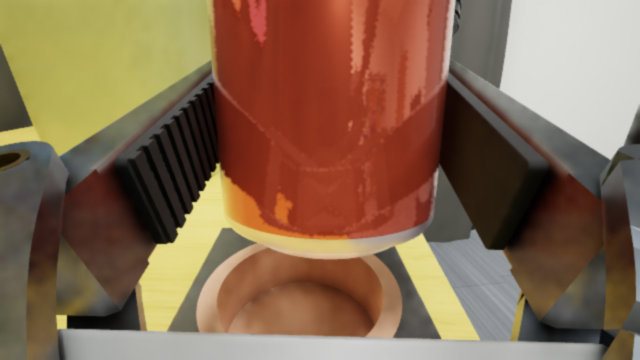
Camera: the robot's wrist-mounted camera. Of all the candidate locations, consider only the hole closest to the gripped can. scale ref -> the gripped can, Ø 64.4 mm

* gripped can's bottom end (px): [327, 224]
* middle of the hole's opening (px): [301, 286]
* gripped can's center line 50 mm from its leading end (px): [329, 62]
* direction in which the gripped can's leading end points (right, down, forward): [-0.01, 0.97, 0.23]
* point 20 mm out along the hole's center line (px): [300, 244]
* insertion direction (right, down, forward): [-0.01, 0.94, 0.35]
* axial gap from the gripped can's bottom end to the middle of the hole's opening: 35 mm
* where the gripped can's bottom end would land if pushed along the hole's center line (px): [325, 307]
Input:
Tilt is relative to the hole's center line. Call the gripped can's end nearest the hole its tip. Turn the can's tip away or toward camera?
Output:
away
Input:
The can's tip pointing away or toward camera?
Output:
toward
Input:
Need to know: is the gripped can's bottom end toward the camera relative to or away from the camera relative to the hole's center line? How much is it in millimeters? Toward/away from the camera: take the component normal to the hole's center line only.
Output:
toward, 12 mm
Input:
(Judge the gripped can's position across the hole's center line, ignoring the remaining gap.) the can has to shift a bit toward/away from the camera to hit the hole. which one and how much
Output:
away, 12 mm
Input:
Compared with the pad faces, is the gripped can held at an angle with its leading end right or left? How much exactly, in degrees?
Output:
left, 0.2°
